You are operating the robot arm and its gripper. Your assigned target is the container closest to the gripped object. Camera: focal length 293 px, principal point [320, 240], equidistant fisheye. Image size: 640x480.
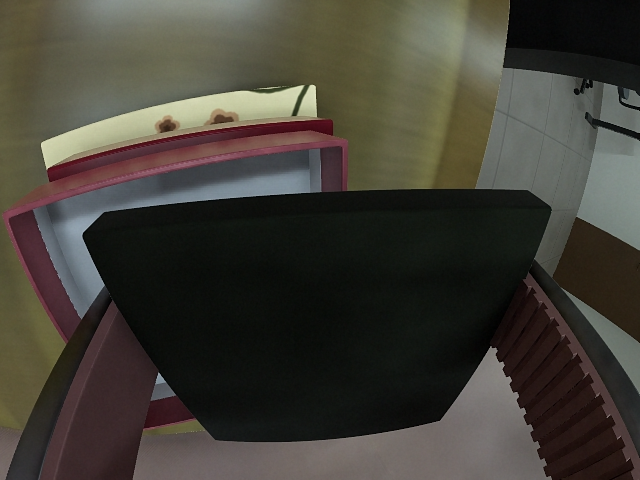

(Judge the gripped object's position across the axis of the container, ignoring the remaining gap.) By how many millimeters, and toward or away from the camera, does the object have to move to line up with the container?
4.4 mm toward the camera.
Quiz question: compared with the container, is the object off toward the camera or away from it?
Away from it
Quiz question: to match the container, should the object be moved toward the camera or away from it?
Toward it
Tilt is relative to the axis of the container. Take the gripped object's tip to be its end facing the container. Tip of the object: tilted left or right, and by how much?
Right by 21°
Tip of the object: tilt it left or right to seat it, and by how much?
Left by 21°
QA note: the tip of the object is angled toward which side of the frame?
Right
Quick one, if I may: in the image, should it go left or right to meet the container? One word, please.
left
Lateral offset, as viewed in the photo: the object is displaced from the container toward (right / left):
Right
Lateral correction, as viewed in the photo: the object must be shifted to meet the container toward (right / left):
Left
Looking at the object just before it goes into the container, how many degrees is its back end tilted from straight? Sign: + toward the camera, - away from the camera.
-2°
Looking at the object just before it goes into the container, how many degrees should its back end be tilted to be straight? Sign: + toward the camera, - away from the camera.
+2°
